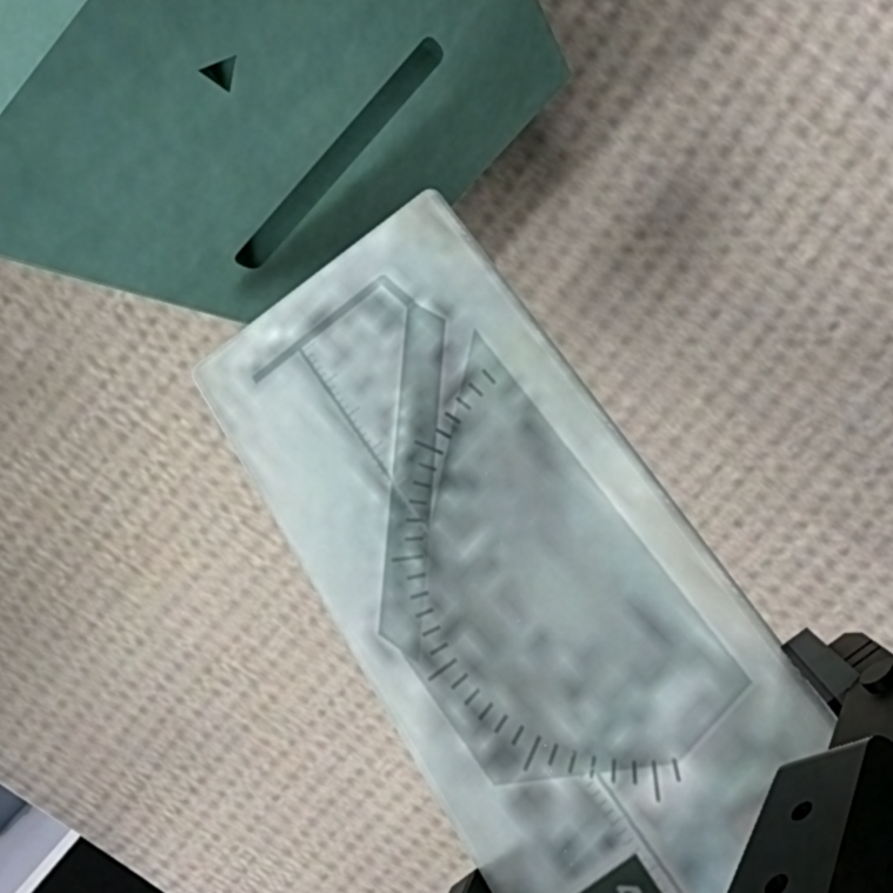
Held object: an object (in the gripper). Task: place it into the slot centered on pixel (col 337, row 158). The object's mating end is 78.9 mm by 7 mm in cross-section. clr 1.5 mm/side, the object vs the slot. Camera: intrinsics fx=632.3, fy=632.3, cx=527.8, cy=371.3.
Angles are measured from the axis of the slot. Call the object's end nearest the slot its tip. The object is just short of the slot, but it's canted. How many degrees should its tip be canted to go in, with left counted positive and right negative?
+5.6°
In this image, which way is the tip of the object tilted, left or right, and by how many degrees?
Right, 5.6 degrees
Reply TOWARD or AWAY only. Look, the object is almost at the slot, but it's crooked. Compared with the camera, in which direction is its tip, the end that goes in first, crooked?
TOWARD
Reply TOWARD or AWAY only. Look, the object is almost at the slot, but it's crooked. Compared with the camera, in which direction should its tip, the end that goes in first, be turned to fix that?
AWAY
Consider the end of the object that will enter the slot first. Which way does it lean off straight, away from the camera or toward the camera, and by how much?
Toward the camera, 4.2°
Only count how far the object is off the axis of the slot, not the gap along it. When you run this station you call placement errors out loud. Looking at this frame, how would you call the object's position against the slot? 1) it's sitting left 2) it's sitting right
1
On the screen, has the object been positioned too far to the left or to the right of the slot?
It has been positioned too far to the left.
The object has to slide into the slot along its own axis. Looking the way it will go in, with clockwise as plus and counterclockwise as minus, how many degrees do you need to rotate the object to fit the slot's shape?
-8.2°
